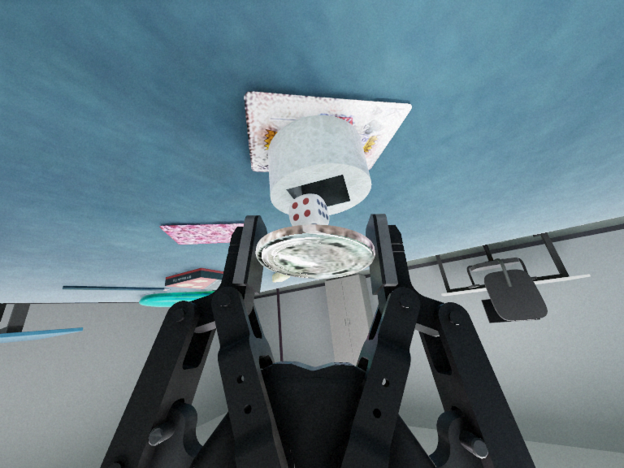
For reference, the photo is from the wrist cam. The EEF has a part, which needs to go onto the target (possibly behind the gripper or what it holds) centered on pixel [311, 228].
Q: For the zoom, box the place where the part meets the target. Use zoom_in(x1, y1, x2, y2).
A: zoom_in(230, 120, 440, 330)
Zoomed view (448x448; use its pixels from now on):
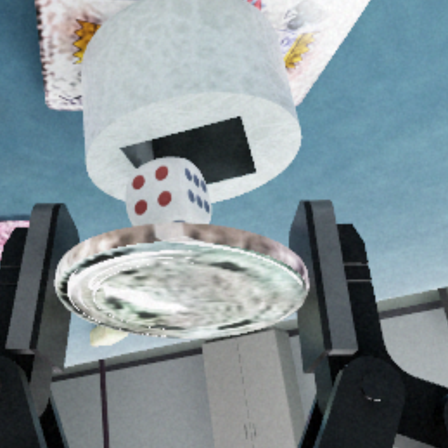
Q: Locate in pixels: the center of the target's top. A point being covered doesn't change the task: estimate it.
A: (172, 231)
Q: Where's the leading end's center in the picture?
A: (181, 286)
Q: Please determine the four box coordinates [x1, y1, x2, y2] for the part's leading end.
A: [56, 222, 307, 326]
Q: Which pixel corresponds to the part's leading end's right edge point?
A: (305, 285)
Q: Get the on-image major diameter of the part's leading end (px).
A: 251
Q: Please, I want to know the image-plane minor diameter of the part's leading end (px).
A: 104
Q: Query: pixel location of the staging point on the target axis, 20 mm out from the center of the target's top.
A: (181, 306)
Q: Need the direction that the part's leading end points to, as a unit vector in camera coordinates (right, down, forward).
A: [0.02, -0.88, 0.48]
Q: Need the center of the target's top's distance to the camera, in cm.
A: 12.4 cm
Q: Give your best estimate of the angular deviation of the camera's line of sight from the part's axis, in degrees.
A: 66
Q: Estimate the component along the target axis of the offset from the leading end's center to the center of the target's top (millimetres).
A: 15.6
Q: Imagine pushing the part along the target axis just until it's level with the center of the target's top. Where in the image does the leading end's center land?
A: (174, 227)
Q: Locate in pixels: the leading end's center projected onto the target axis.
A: (179, 289)
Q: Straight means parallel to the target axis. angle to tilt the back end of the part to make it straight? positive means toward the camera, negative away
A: -9°
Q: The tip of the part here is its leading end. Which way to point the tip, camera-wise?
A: Toward the camera.
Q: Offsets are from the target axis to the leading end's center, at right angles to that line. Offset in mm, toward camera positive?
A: 2.6 mm
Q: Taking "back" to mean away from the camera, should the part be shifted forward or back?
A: back
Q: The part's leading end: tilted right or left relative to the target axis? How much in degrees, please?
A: 7° right
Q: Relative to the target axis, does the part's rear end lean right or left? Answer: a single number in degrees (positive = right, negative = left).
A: -7
